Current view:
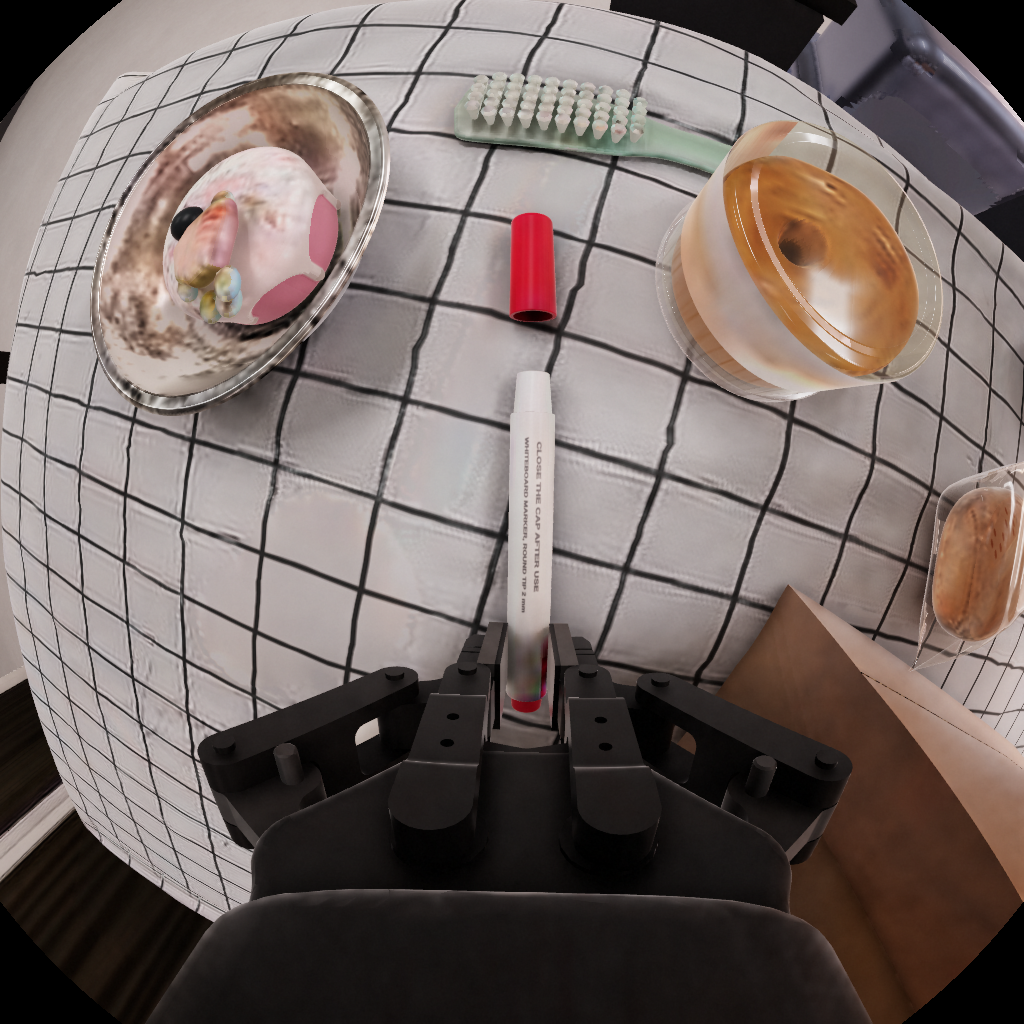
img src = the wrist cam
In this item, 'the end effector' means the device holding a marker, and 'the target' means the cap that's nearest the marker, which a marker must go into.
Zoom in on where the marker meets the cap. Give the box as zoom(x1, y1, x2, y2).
zoom(400, 260, 670, 530)
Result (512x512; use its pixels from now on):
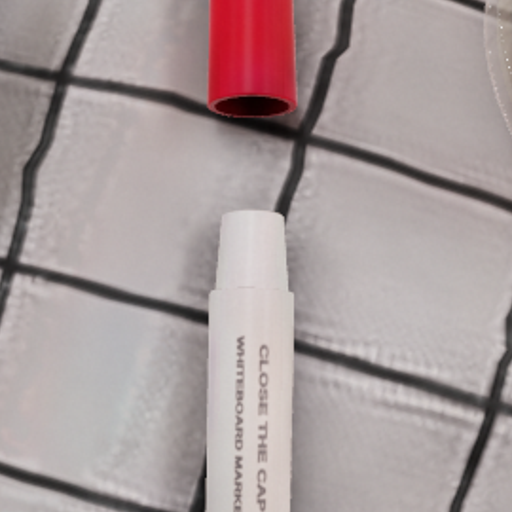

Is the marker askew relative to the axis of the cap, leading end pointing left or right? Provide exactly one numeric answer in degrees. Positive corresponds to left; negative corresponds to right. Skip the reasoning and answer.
-1

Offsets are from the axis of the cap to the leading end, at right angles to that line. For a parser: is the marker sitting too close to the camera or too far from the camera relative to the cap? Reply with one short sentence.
It is too far from the camera.

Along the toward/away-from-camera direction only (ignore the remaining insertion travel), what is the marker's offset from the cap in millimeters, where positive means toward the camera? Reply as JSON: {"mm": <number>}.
{"mm": -2}

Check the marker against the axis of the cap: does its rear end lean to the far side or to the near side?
Near side

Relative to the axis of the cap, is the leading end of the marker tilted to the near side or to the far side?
Far side

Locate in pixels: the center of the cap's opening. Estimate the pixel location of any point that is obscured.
[252, 106]

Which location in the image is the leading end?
[252, 216]

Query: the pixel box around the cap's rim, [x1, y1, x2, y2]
[214, 96, 290, 116]

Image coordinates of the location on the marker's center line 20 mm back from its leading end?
[251, 326]

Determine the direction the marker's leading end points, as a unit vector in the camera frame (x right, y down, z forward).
[0.02, -1.00, -0.08]

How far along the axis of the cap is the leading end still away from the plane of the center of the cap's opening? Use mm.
20 mm

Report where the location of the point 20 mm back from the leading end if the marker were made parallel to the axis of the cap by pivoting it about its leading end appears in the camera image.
[252, 327]

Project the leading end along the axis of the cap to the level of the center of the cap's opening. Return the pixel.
[252, 110]

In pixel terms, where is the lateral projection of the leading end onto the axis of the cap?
[252, 214]
